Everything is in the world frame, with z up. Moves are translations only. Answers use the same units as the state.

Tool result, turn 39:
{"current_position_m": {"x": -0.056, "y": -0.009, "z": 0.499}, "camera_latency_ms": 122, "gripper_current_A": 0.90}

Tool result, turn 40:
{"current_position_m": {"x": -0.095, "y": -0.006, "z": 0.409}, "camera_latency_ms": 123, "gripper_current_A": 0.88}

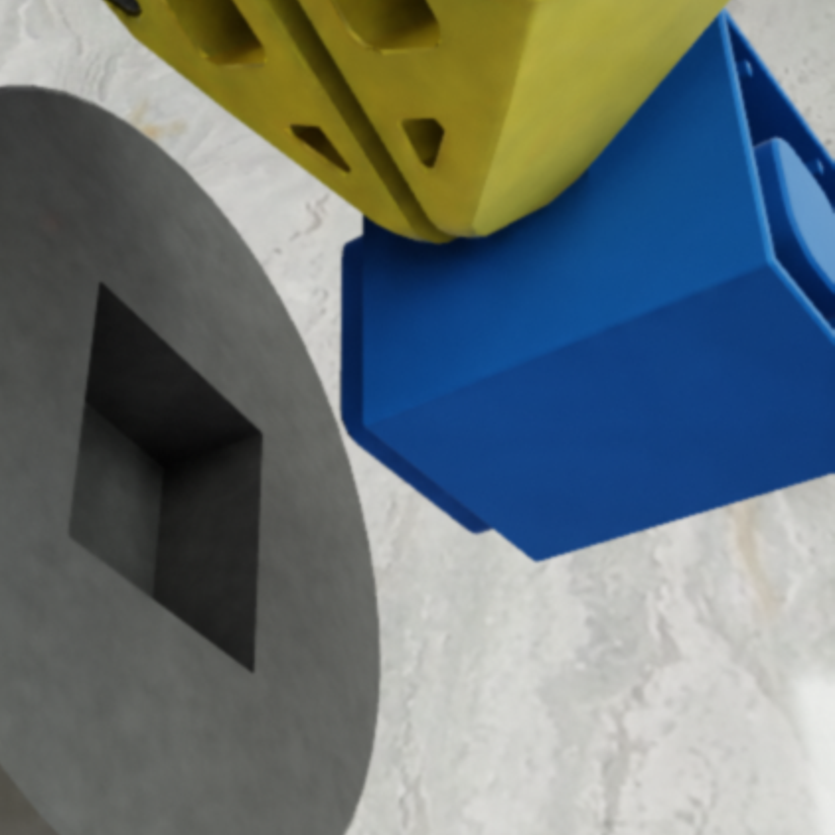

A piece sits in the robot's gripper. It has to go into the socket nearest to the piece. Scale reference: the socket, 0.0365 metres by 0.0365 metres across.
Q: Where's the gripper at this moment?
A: {"x": -0.095, "y": -0.006, "z": 0.409}
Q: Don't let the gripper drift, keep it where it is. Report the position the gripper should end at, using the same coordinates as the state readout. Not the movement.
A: {"x": -0.095, "y": -0.006, "z": 0.409}
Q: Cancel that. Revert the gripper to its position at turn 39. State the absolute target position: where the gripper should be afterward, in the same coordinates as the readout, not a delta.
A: {"x": -0.056, "y": -0.009, "z": 0.499}
